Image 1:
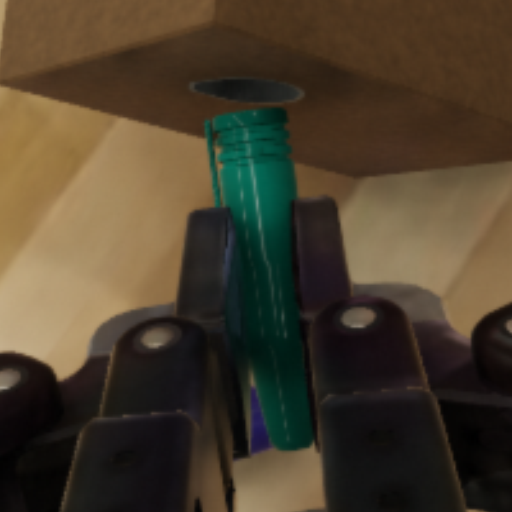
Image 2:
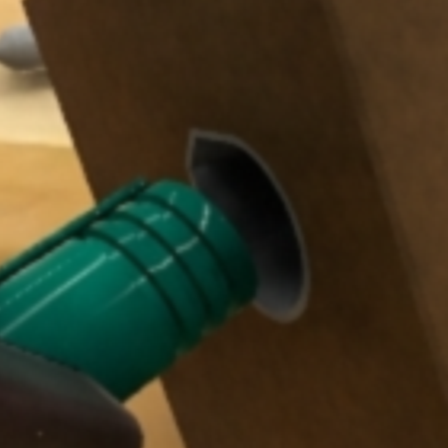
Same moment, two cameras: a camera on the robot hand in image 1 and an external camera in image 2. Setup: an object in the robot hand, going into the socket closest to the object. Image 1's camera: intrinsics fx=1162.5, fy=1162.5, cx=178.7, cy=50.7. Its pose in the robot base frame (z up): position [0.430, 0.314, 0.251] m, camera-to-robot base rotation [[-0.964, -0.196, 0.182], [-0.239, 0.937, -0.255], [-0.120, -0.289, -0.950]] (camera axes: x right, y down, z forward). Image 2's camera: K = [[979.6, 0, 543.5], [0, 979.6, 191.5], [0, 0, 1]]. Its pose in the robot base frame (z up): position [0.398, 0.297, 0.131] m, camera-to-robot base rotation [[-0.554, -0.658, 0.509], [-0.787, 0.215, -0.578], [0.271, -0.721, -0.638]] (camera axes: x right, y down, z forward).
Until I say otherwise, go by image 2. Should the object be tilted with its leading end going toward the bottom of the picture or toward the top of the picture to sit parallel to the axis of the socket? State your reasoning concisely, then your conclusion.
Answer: Leading end at (202, 234)
10 mm back along its center line: (97, 311)
If it were straight, that would be at (79, 280)
The difference has a component of 35.3 px toward the bottom of the picture
At about 13.5 px/mm, that's 35.3 / 13.5 = 2.6 mm
Its rear end leans asin(2.6 / 10) = 15° that way, so its leading end points toward the top of the picture
Answer: down
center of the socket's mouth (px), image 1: (245, 90)
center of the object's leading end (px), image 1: (244, 113)
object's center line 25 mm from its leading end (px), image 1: (267, 271)
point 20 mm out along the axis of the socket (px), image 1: (237, 214)
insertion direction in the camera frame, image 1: [0.09, -0.96, 0.28]
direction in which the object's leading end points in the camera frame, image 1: [-0.14, -0.98, 0.14]
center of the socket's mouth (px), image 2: (244, 220)
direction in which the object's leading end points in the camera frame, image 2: [0.58, -0.55, 0.61]
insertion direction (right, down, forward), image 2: [0.69, -0.32, 0.65]
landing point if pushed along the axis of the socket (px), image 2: (244, 218)
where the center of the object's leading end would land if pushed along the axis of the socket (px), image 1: (246, 90)
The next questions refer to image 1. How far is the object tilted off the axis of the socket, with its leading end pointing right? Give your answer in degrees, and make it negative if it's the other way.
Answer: -12
